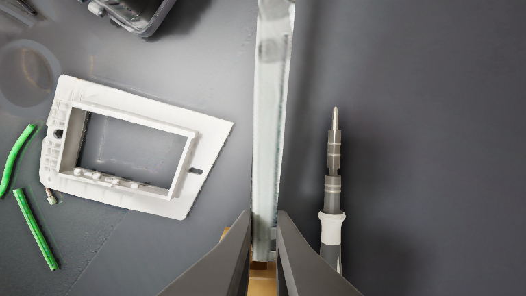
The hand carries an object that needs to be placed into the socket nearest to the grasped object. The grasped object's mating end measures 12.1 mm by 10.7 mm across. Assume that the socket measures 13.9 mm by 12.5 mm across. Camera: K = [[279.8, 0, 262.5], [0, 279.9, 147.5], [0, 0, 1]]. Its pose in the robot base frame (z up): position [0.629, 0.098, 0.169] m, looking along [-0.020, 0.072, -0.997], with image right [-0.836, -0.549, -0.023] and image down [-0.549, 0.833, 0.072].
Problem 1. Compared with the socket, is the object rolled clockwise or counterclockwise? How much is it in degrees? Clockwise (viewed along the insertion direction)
1° clockwise

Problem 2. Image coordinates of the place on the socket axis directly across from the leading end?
(254, 250)

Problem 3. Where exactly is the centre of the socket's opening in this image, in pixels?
(253, 262)

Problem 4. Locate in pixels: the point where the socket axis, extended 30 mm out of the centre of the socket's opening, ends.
(255, 198)

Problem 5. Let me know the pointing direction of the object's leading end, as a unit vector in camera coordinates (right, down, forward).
[-0.03, 0.92, 0.39]

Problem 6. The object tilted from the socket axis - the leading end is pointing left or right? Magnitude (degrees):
0°

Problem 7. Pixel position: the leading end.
(263, 253)

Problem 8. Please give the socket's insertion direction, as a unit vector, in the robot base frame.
[-0.52, 0.85, 0.00]

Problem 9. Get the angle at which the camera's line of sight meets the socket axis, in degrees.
64

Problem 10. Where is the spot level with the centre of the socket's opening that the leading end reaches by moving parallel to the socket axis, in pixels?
(263, 265)

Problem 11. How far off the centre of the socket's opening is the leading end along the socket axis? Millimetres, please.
6 mm

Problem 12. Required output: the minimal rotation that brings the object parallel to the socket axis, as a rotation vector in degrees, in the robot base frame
[16, 10, 0]

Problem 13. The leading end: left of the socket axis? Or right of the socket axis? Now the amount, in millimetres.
4 mm right

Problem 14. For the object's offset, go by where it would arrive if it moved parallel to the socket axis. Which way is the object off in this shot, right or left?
It's off to the right.

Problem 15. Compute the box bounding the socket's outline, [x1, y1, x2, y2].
[238, 254, 267, 270]

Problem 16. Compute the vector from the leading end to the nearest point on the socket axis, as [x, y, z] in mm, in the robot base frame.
[3.9, 2.4, -2.3]

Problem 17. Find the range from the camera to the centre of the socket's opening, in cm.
14.0 cm

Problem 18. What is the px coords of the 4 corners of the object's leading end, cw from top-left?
(253, 243), (275, 244), (275, 263), (251, 262)

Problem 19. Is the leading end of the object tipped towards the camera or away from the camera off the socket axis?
away

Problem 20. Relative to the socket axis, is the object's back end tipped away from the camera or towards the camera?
towards

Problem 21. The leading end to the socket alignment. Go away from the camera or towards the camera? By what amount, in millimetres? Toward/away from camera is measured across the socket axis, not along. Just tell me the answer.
2 mm away
